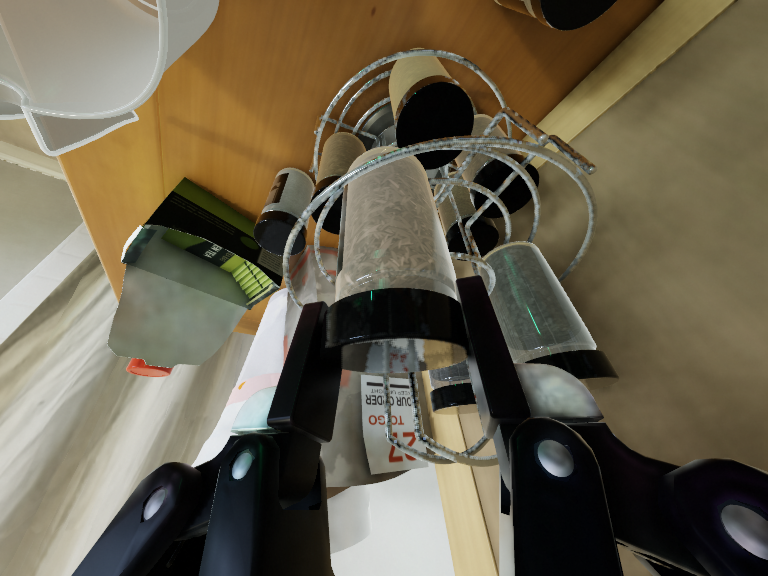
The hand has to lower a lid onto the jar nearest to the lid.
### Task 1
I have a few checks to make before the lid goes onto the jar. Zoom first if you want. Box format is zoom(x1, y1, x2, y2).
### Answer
zoom(270, 200, 510, 440)
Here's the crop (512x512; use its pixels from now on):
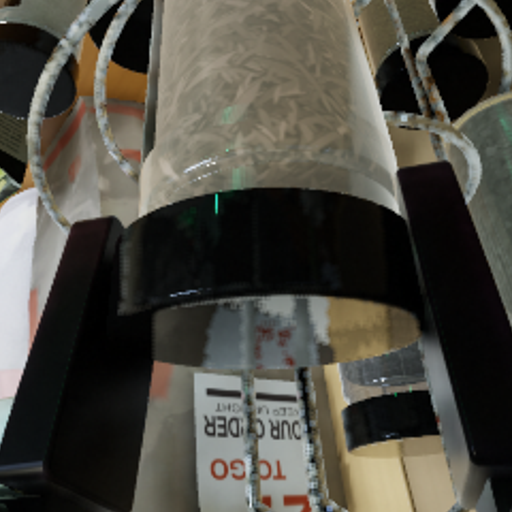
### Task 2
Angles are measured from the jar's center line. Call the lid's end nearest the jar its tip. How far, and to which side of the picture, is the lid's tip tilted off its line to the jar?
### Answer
2° to the right
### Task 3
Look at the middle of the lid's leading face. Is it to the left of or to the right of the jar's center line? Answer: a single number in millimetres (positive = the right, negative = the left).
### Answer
-1.7
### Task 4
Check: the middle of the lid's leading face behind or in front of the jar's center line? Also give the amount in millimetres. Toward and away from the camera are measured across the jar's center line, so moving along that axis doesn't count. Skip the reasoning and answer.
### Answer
0.1 mm behind
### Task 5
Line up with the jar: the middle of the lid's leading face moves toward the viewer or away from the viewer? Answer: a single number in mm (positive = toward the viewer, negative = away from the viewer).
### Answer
0.1
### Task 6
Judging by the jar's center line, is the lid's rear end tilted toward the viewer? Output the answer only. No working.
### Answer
No
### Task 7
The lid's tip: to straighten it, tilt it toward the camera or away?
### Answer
Away, by 6°.
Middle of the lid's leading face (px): x=264, y=258
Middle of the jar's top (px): x=272, y=237
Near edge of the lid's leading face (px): x=254, y=186
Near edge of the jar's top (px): x=266, y=153
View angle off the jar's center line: 60°
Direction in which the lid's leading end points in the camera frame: [-0.02, -0.87, 0.49]
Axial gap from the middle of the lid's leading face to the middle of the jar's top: 3.5 mm
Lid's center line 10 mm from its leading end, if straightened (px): x=269, y=320
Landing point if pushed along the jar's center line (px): x=262, y=238
